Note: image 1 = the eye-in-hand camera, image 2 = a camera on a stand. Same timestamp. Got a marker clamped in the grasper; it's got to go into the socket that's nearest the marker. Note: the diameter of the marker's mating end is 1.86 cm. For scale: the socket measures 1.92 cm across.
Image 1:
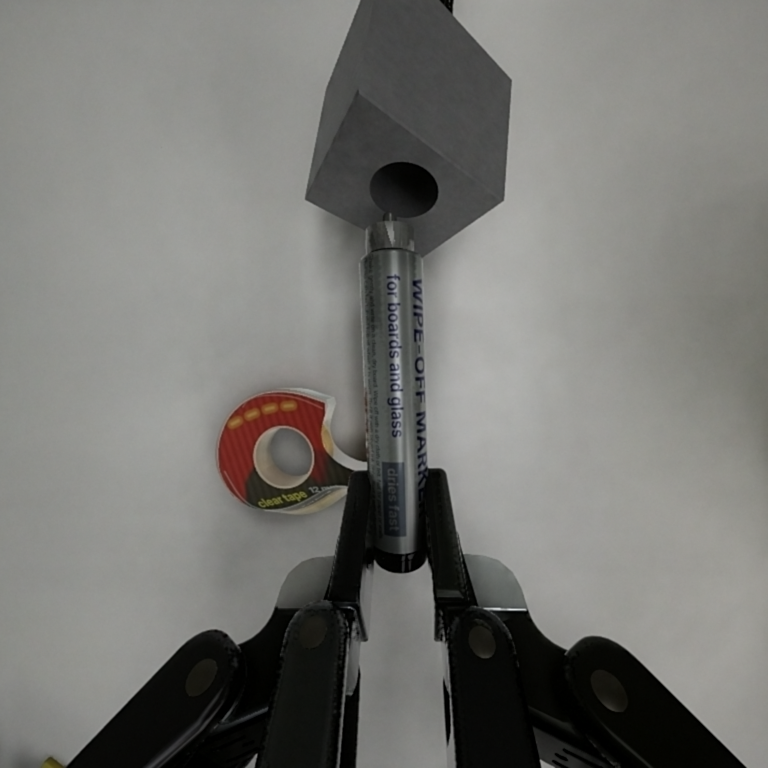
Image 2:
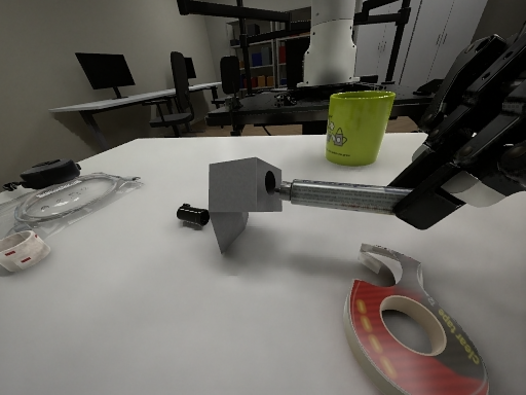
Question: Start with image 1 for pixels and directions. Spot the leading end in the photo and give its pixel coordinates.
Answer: (389, 211)

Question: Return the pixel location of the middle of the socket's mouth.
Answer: (403, 193)

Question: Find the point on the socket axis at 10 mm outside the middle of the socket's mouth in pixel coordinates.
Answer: (399, 224)

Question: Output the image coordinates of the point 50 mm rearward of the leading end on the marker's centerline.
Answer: (395, 383)

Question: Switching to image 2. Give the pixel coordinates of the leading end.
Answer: (273, 189)

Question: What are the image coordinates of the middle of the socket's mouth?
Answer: (270, 183)

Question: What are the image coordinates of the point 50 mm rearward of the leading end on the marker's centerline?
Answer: (345, 196)

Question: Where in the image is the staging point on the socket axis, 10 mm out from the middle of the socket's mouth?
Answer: (282, 182)

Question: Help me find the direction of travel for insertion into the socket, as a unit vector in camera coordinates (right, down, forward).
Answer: [-0.89, 0.03, 0.46]

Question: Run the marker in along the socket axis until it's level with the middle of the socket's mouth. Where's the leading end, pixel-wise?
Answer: (270, 189)

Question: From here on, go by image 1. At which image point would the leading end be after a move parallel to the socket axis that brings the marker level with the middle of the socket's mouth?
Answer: (390, 201)

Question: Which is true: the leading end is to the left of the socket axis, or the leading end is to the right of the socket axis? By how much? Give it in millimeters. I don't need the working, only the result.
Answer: left, 3.3 mm

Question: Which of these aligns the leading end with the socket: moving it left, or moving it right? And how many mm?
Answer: right, 3.3 mm

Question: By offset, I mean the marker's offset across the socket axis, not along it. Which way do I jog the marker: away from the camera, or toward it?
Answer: toward

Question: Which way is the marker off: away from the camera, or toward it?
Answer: away

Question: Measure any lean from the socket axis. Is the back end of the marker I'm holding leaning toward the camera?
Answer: No.

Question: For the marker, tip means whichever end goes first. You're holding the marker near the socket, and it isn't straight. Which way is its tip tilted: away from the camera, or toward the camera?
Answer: toward

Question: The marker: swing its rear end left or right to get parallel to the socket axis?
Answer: left

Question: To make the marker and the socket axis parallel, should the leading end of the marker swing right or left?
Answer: right

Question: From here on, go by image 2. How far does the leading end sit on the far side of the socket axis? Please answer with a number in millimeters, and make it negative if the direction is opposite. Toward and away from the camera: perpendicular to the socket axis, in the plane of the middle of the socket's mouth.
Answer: -1.7
